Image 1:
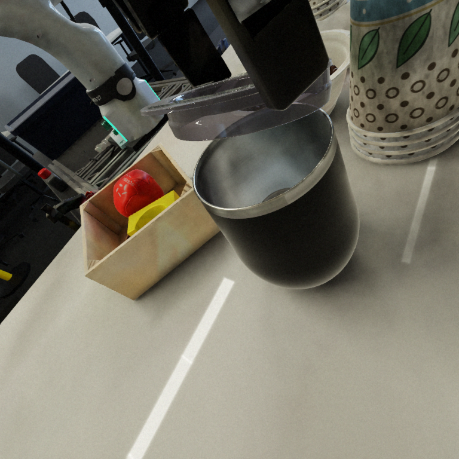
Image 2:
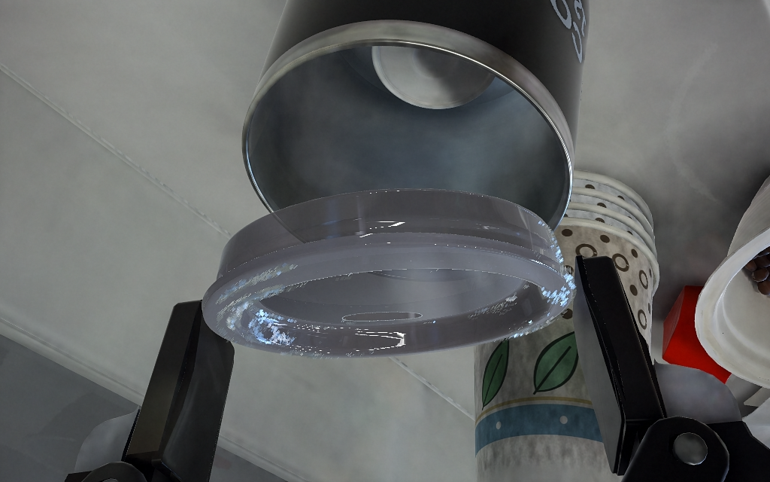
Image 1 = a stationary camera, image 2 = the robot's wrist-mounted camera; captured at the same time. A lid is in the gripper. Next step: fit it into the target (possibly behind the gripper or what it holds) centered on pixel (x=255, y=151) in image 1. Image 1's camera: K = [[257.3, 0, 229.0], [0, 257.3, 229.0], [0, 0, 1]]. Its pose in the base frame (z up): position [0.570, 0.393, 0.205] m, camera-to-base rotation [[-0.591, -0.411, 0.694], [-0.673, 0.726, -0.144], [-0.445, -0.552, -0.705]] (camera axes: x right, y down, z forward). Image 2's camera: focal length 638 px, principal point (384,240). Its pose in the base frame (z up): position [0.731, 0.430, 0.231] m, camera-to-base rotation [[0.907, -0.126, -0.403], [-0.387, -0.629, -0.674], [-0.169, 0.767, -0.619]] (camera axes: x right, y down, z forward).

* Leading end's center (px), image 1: (247,115)
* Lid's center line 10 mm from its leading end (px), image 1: (243,92)
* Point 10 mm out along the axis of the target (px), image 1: (247,135)
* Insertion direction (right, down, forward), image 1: [0.44, 0.55, 0.71]
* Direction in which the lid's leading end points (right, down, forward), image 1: [0.22, 0.81, 0.54]
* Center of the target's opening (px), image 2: (401,184)
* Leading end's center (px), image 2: (388,257)
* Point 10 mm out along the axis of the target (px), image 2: (395,215)
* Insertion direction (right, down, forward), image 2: [0.17, -0.77, 0.62]
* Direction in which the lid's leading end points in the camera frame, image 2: [-0.06, -0.93, 0.36]
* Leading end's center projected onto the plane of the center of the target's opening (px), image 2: (401,195)
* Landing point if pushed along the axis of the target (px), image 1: (261,146)

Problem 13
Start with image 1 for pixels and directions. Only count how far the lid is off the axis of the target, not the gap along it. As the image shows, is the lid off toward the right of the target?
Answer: Yes

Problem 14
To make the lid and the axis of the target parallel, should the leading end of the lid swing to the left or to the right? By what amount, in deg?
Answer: 16° right

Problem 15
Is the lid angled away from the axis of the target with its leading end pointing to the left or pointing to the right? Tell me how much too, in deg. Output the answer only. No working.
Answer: 16° left

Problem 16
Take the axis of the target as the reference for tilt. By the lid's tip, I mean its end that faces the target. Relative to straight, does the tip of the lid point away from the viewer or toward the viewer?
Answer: toward

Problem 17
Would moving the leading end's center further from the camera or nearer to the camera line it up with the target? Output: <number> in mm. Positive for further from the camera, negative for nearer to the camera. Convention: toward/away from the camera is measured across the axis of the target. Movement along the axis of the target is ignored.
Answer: -0.6

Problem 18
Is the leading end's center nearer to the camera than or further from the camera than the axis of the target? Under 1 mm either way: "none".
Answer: none

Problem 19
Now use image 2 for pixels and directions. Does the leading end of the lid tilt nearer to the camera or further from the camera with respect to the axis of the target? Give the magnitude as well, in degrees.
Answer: 16° nearer

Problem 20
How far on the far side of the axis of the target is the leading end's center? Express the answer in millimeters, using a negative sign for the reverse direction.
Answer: +4.0

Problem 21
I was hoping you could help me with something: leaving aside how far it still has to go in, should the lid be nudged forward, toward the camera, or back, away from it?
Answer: forward

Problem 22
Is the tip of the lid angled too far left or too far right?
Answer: Too far left

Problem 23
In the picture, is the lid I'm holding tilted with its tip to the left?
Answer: Yes
